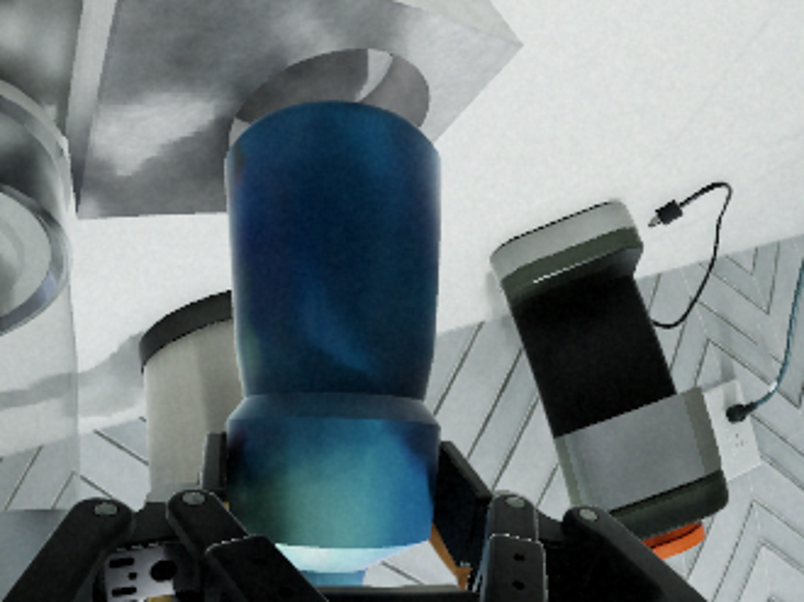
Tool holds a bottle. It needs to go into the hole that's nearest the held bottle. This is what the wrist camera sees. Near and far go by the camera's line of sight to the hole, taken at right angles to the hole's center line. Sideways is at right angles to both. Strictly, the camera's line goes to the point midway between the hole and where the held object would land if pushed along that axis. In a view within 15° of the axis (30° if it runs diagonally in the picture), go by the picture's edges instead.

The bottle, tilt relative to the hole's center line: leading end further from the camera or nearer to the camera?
nearer
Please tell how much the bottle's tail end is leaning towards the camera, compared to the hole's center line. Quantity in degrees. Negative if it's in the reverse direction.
-2
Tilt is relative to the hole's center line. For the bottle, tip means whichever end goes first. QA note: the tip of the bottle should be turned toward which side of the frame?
Left
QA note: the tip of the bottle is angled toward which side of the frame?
Right
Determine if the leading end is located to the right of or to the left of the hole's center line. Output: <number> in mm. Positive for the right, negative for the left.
-4.2
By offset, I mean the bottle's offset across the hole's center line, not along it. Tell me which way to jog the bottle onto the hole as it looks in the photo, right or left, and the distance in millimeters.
Right, 4.2 millimeters
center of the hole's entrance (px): [332, 125]
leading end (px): [333, 157]
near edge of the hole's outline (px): [303, 59]
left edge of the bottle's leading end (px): [238, 169]
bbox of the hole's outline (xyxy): [230, 48, 429, 186]
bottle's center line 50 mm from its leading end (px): [335, 296]
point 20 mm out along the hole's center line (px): [352, 170]
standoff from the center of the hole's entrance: 12.2 mm
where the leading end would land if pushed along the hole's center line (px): [322, 130]
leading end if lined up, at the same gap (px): [344, 152]
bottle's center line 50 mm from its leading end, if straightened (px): [383, 286]
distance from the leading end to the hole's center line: 4.2 mm
